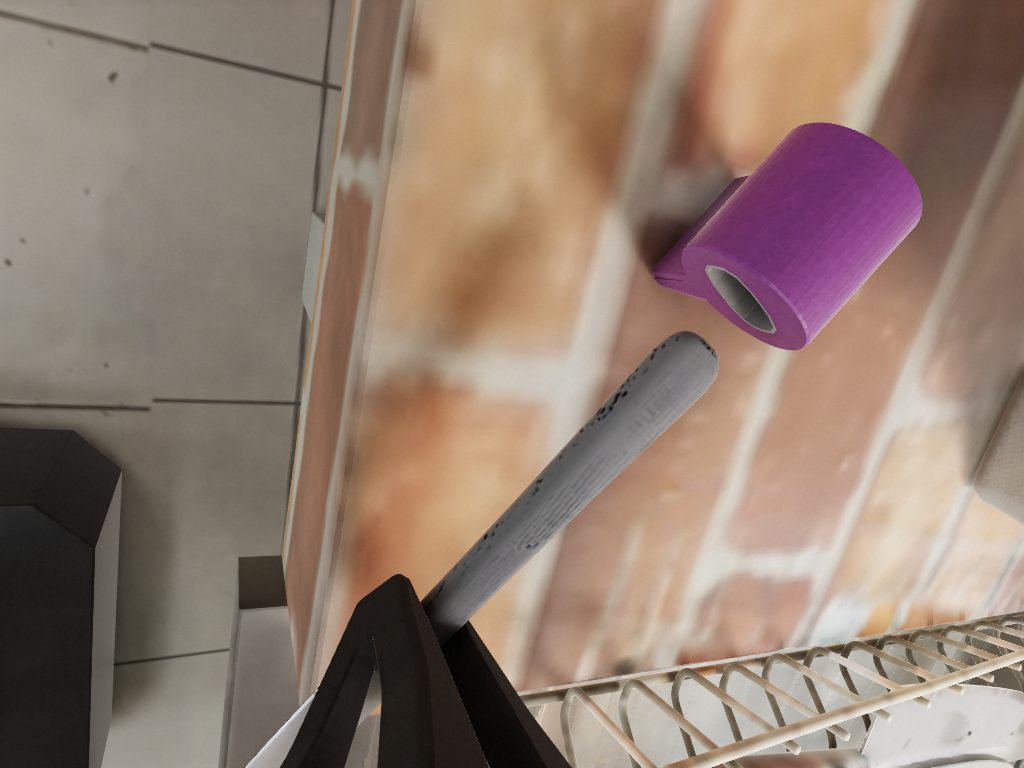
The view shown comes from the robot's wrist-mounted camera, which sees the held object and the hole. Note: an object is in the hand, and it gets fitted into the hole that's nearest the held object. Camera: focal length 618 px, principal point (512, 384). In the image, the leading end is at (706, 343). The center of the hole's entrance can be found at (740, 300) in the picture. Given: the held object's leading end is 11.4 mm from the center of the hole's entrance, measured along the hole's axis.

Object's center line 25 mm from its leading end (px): (622, 429)
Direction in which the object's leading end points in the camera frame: [0.68, -0.72, -0.12]
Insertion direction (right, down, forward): [0.67, -0.74, 0.00]
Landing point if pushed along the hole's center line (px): (743, 302)
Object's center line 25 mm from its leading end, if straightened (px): (625, 432)
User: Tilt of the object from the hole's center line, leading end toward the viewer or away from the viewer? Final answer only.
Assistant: Toward
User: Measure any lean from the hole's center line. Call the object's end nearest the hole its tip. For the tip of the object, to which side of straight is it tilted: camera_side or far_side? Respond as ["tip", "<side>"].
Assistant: ["tip", "camera_side"]
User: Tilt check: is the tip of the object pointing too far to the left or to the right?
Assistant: right
